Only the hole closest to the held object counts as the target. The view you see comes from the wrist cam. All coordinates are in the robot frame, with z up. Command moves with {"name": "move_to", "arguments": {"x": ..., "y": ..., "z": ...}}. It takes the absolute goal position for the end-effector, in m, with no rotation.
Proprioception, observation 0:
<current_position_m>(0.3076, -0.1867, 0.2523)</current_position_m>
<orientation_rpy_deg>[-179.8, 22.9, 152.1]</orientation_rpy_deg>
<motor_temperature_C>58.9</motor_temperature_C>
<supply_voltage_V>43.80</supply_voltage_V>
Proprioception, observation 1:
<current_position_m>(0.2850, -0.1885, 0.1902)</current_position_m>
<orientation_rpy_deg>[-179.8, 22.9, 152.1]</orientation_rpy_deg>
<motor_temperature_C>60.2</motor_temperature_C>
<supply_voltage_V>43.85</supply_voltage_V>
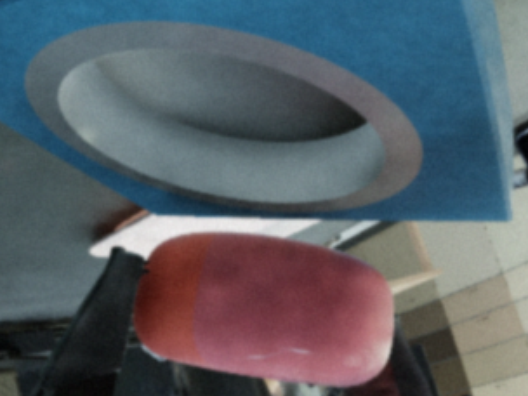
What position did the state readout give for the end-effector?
(0.2850, -0.1885, 0.1902)

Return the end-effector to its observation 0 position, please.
{"name": "move_to", "arguments": {"x": 0.3076, "y": -0.1867, "z": 0.2523}}

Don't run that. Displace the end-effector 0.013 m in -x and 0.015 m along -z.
{"name": "move_to", "arguments": {"x": 0.2720, "y": -0.1885, "z": 0.1752}}
